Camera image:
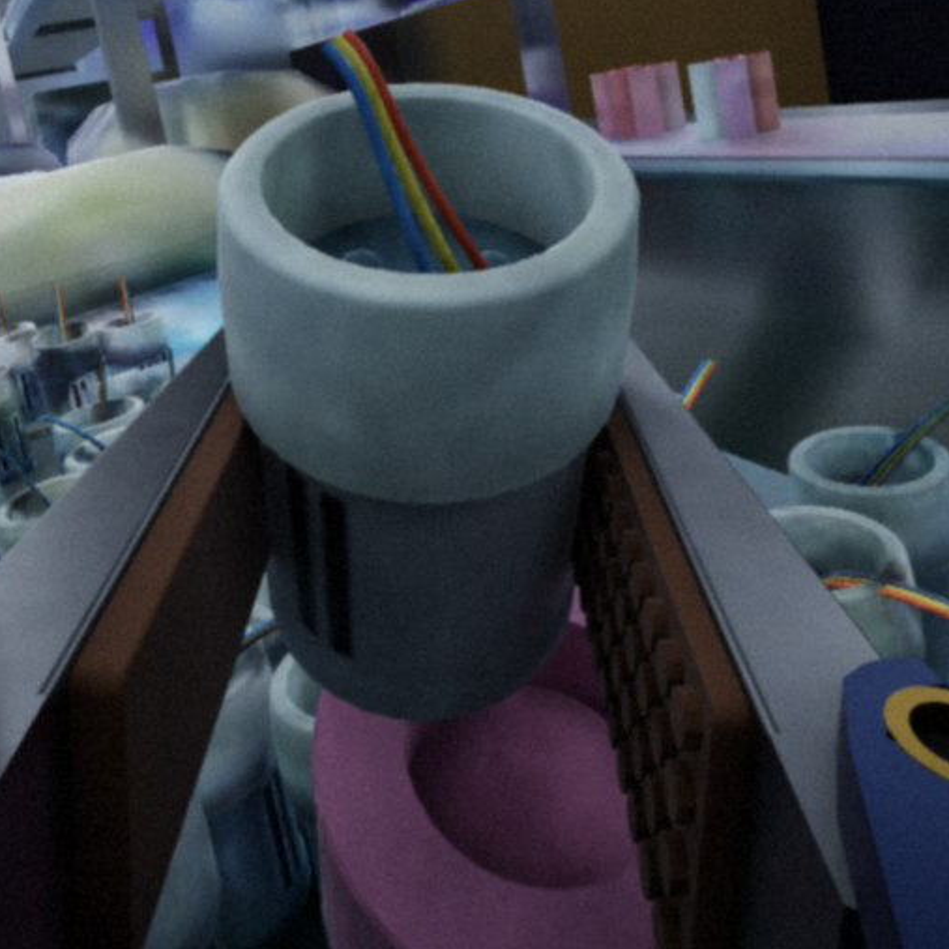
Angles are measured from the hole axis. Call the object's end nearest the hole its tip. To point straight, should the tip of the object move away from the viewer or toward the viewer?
toward

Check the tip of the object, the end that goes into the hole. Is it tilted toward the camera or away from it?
Away from it

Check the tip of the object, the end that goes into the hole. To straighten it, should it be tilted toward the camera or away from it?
Toward the camera

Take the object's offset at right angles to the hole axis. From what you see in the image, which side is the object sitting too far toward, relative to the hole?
The left

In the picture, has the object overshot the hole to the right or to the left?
It has overshot to the left.
